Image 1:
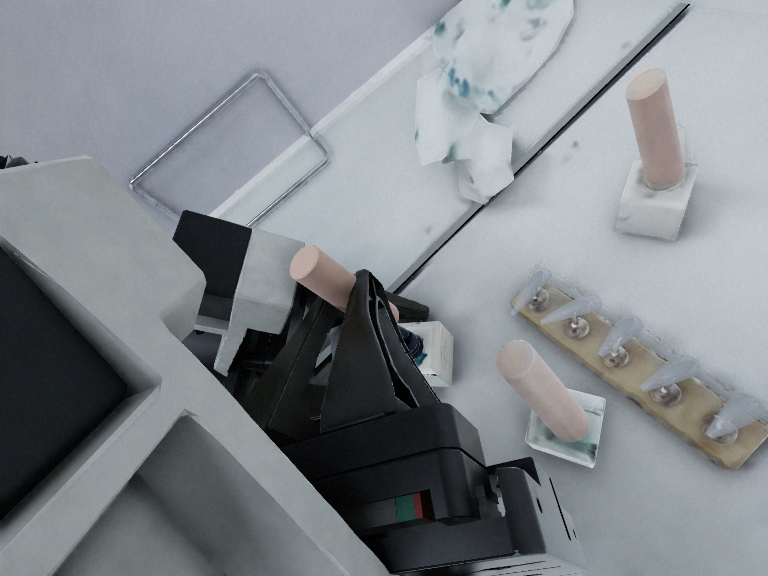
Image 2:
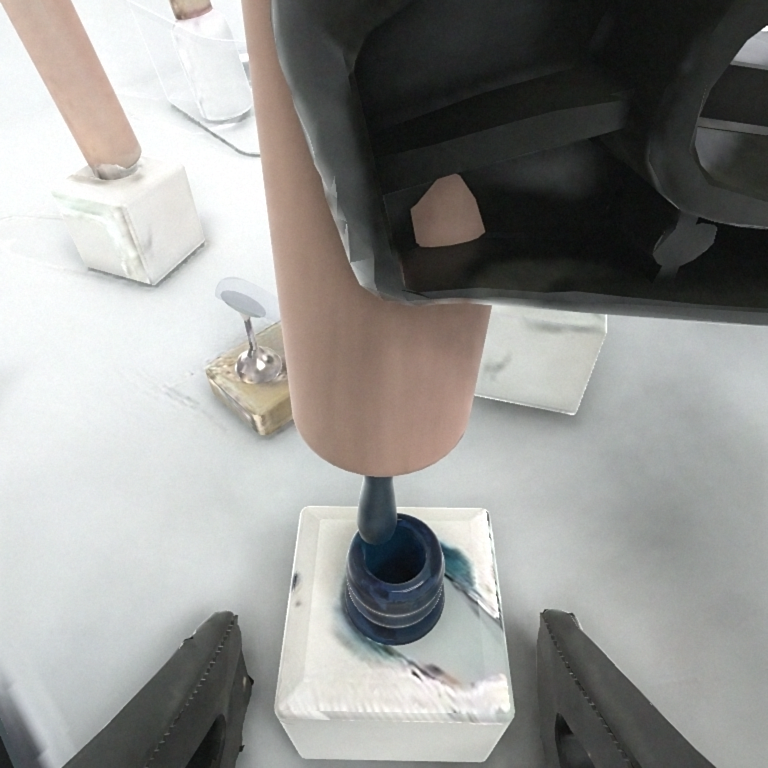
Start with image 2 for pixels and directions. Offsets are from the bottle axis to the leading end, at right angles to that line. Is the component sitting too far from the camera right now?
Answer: Yes

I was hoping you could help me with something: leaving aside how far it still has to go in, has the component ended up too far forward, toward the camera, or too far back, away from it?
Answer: back

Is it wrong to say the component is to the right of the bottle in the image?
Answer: Yes

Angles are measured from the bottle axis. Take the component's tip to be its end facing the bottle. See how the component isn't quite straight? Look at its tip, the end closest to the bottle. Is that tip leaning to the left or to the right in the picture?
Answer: Left

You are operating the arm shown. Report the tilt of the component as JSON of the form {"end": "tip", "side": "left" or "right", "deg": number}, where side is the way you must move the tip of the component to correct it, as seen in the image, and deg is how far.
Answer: {"end": "tip", "side": "right", "deg": 2}

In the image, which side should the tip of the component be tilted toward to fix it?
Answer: Right

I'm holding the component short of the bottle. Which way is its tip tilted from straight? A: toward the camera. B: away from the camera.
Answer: B

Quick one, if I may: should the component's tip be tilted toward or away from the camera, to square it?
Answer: Toward
